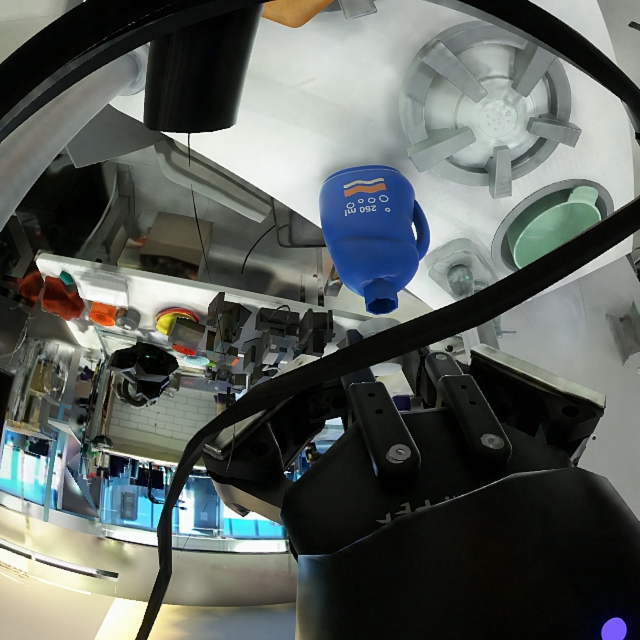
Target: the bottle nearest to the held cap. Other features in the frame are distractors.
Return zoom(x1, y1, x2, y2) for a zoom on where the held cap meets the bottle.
zoom(300, 240, 450, 390)
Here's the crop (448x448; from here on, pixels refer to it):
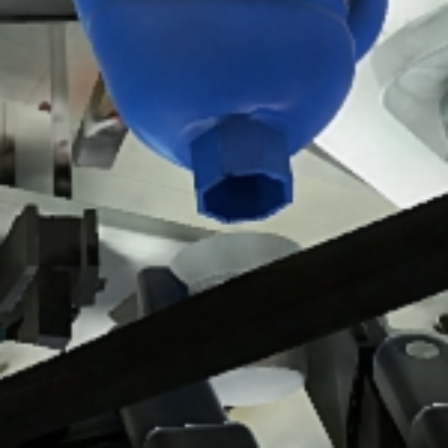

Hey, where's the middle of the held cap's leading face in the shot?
[237, 264]

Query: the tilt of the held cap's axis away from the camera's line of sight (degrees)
62.9

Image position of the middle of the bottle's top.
[245, 197]

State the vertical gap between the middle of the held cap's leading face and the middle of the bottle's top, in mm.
16.1

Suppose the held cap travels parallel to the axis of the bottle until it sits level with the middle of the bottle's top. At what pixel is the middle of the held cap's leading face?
[227, 187]

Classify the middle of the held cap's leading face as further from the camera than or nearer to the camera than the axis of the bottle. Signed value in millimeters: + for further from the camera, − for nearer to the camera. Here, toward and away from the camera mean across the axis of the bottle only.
-4.3

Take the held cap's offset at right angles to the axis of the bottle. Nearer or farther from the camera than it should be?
nearer

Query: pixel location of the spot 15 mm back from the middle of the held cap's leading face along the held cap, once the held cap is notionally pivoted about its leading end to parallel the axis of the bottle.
[247, 341]

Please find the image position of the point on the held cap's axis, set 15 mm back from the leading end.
[247, 341]
